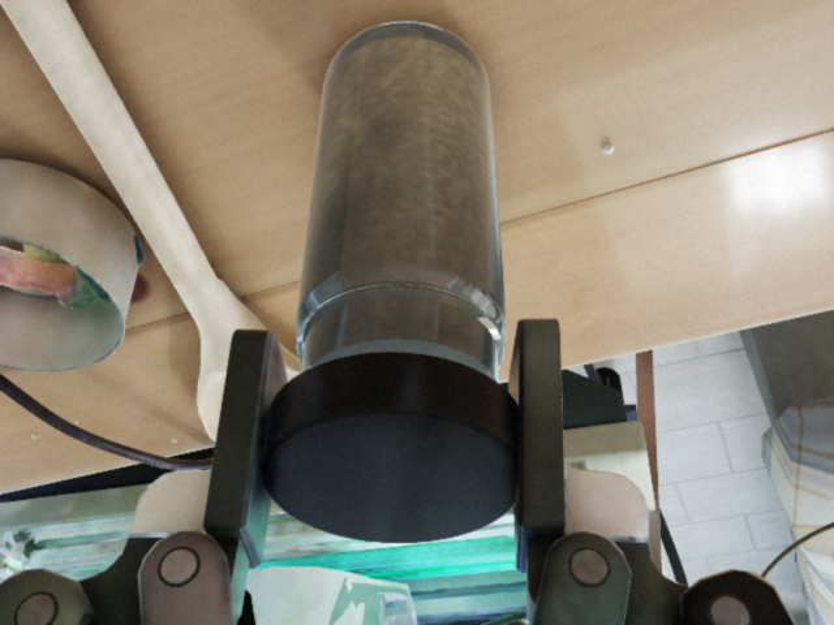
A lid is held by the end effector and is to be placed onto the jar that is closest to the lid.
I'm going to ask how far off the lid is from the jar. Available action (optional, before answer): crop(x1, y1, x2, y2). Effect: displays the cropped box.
crop(220, 190, 630, 600)
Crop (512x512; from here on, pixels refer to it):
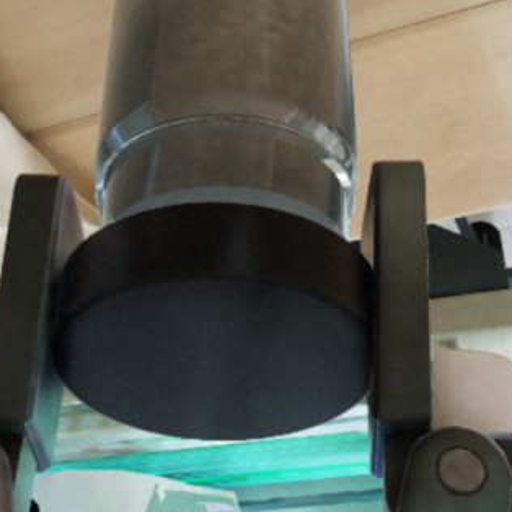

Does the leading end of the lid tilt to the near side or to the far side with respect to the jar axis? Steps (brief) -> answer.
If it were straight, the lid would be seen about 60° from end-on
It's seen about 57° from end-on
Its rear end leans 60 - 57 = 3° to the near side, so its leading end points to the far side
Final answer: Far side

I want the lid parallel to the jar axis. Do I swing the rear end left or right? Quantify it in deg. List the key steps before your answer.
Leading end at [219, 298]
10 mm back along its center line: [217, 363]
If it were straight, that would be at [217, 365]
The difference has a component of 0.5 px left
At about 7.67 px/mm, that's 0.5 / 7.67 = 0.1 mm
Its rear end leans asin(0.1 / 10) = 1° that way, so its leading end points right
Final answer: Right, 1°

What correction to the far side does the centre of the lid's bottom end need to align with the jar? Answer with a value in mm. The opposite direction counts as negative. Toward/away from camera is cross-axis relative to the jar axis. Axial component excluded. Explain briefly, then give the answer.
Leading end at [219, 298], jar at [224, 258]
Gap along the axis ≈ 7.8 mm
Pushed straight on, it lands at [220, 249]
Its miss has a component of 8.8 px to the near side
Scale that way ≈ 3.74 px/mm
Offset = 8.8 / 3.74 = 2.4 mm
Final answer: 2.4
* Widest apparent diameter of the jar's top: 251 px
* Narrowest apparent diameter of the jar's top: 132 px
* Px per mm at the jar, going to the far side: 3.7
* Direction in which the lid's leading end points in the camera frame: [0.01, -0.76, 0.65]
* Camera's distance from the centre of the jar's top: 15.3 cm
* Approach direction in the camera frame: [0.01, -0.79, 0.61]
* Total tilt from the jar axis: 3°
